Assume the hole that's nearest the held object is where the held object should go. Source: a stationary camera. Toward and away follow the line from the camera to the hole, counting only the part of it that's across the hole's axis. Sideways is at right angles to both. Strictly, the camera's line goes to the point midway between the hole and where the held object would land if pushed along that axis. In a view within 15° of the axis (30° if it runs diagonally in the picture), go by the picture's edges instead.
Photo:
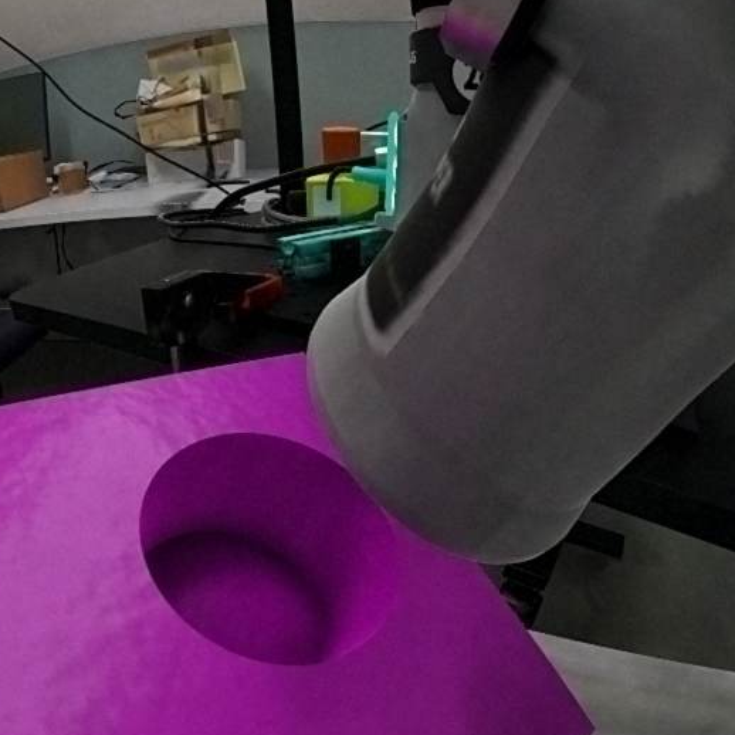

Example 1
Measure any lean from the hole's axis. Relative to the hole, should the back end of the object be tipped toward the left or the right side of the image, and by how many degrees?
Toward the left side, 6 degrees

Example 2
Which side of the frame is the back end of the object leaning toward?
Right

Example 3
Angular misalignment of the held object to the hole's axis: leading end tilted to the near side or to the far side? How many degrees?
5° to the far side

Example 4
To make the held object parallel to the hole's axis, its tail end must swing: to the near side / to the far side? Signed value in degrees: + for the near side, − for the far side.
-5

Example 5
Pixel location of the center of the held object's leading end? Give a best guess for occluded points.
(451, 414)

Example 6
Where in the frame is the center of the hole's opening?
(277, 534)

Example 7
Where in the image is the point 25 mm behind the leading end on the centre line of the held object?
(569, 278)

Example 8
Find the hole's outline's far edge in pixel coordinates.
(334, 460)

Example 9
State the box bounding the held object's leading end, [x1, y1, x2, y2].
[302, 298, 568, 567]

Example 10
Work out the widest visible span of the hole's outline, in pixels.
272

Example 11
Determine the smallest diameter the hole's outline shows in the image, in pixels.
217

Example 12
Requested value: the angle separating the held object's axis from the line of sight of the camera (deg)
54

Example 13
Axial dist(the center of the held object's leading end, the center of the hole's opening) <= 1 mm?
no

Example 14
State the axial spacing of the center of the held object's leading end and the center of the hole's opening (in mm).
34.7

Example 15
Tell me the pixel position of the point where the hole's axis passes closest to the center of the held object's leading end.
(362, 384)

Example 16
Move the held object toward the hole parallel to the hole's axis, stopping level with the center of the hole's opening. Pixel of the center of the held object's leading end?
(349, 553)
